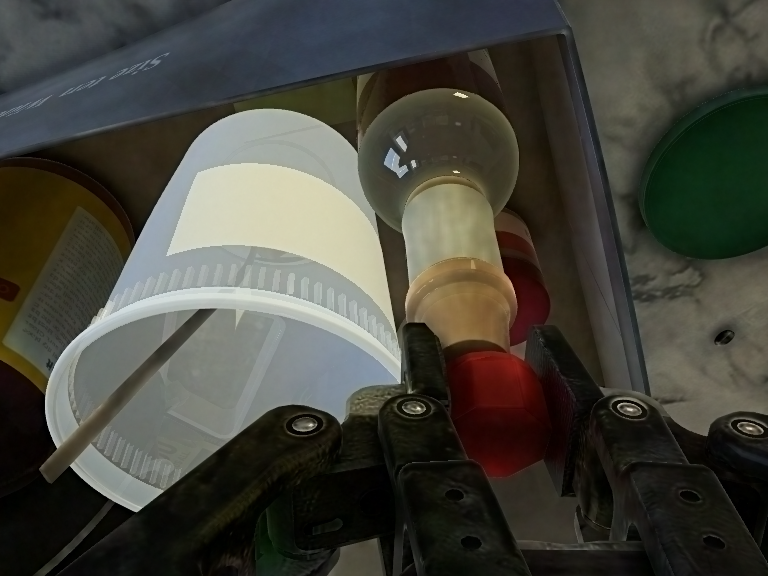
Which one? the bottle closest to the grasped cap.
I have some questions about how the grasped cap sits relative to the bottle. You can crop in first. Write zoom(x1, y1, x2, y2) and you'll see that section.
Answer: zoom(370, 300, 540, 470)
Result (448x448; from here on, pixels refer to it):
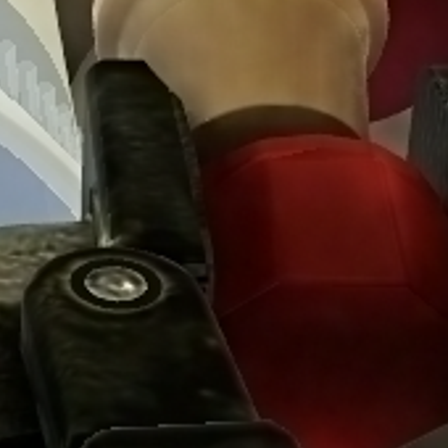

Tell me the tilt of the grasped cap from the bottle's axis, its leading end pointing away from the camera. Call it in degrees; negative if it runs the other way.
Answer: -1

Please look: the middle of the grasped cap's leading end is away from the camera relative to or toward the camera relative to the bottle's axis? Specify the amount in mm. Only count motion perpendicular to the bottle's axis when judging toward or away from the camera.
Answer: 5 mm away

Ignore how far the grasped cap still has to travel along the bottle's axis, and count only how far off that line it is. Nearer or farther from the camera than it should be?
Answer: farther
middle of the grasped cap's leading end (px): (299,234)
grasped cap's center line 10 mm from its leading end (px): (314,330)
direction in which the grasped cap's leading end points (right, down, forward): [-0.02, -0.65, 0.76]
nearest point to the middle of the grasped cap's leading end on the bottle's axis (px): (268,198)
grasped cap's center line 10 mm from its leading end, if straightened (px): (316,328)
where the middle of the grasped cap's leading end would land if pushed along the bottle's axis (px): (296,217)
